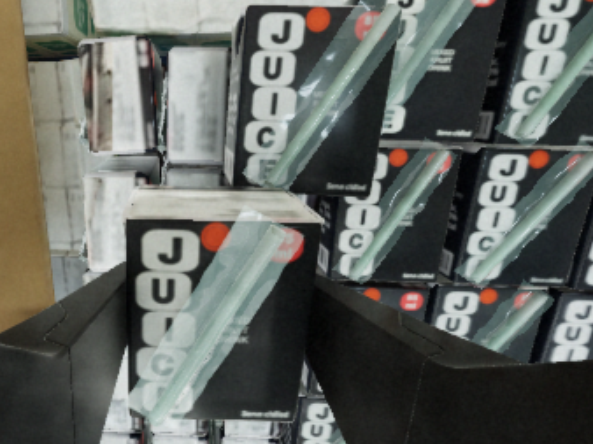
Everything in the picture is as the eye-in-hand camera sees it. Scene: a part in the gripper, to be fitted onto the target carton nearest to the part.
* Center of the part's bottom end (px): (206, 267)
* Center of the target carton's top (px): (197, 222)
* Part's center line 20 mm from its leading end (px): (212, 301)
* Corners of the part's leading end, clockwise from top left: (139, 183), (281, 185), (265, 342), (140, 338)
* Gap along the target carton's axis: 39 mm
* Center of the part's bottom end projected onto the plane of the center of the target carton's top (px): (201, 227)
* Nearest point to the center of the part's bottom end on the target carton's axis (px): (200, 260)
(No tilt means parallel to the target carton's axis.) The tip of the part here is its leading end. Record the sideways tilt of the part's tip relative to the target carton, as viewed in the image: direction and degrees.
Left, 2°
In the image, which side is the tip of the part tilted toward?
Left
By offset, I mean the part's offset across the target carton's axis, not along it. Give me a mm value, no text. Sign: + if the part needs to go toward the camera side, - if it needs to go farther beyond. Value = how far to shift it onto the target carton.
3
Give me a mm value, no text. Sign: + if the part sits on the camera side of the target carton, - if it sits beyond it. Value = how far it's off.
-3
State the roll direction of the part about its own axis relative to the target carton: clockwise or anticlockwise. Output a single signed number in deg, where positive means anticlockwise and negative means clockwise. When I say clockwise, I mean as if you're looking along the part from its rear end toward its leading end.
+1
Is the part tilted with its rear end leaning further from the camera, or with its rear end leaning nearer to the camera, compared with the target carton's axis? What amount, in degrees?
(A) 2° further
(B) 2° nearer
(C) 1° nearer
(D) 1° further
A
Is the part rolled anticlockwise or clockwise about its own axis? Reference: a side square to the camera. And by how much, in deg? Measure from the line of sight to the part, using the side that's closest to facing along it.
12° clockwise
